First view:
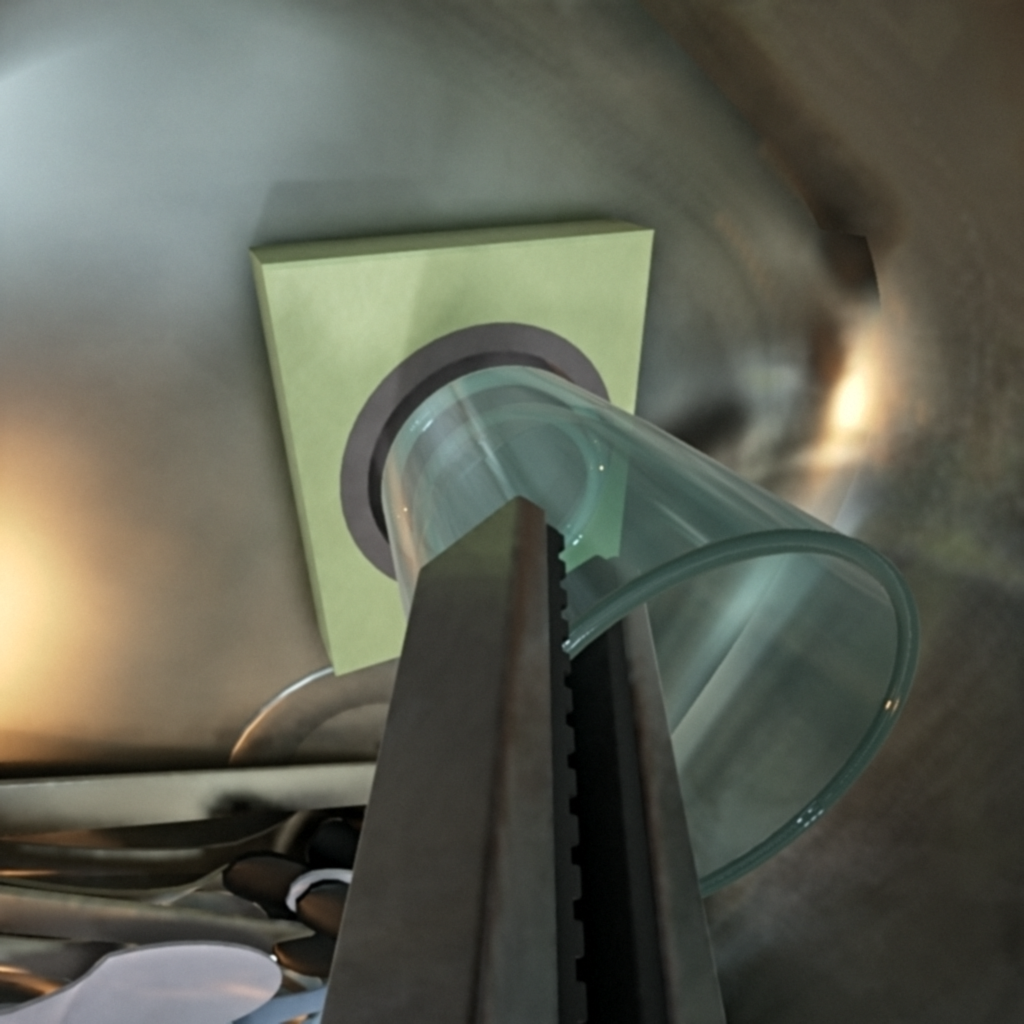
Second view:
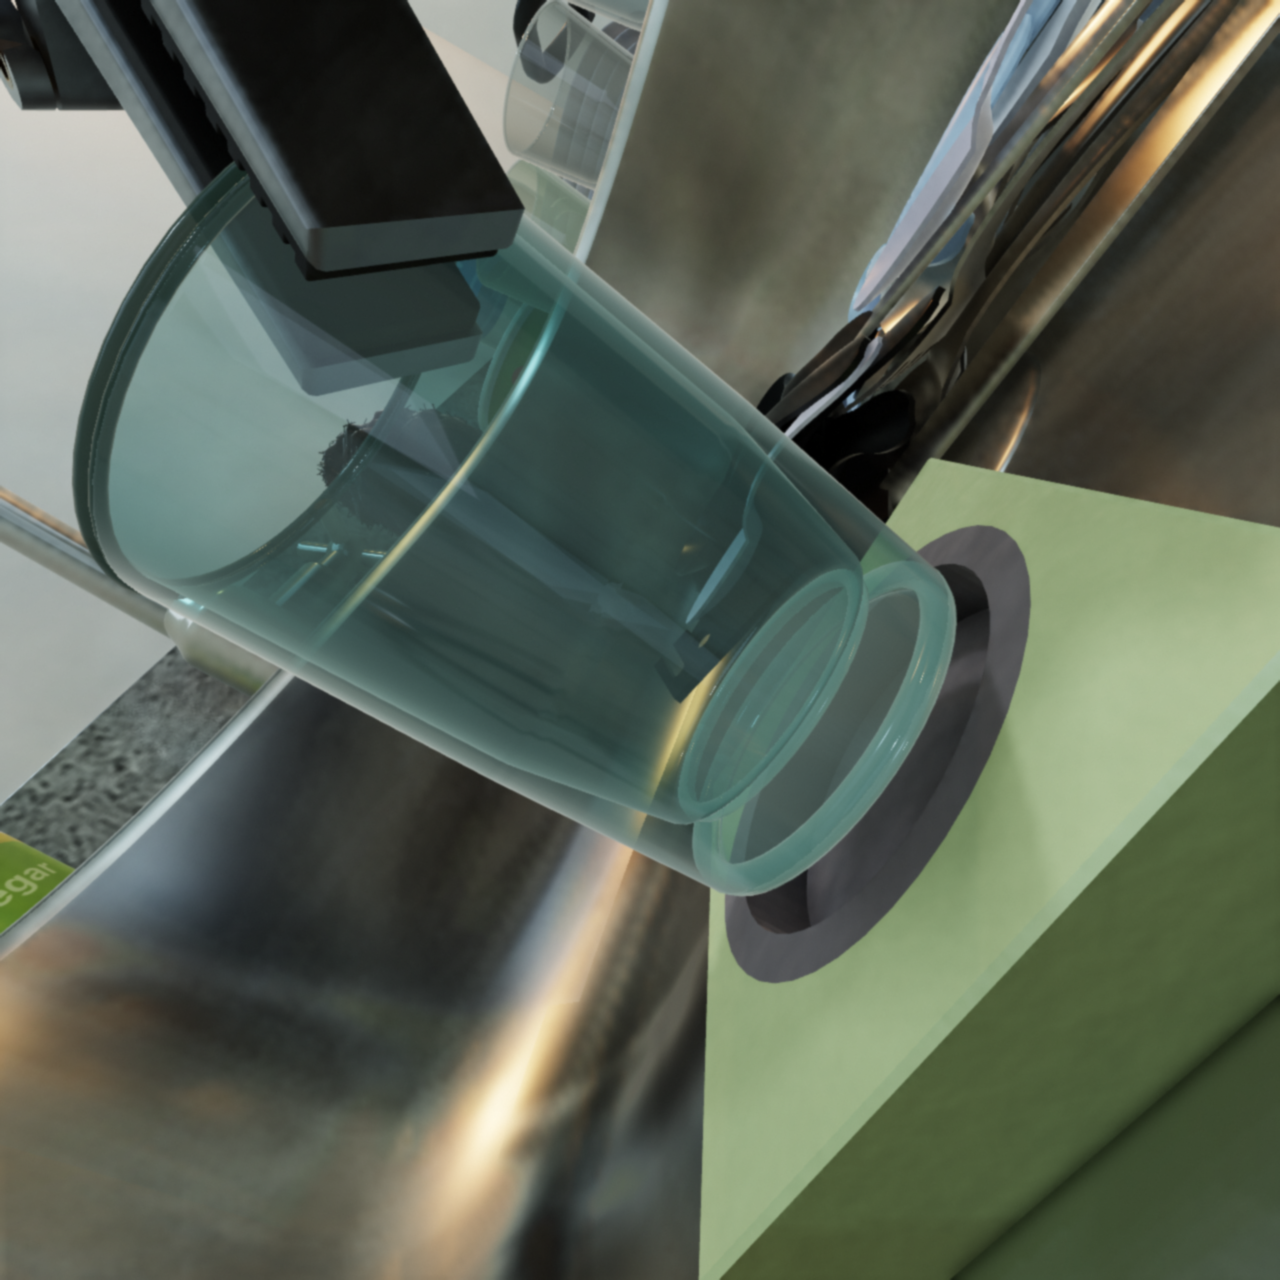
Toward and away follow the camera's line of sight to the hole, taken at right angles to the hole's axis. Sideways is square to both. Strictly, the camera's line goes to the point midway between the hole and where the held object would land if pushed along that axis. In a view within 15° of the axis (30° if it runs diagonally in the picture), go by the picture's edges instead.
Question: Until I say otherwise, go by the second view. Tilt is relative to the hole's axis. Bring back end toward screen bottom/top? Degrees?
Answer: Toward screen bottom, 5°

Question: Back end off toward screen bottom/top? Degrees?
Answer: Toward screen top, 5°

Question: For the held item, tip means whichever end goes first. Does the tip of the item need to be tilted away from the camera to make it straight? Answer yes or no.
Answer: no

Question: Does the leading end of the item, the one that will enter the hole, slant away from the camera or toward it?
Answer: away

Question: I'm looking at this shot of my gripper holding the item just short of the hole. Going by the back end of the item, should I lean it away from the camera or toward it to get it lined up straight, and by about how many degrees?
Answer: Away from the camera, 4°
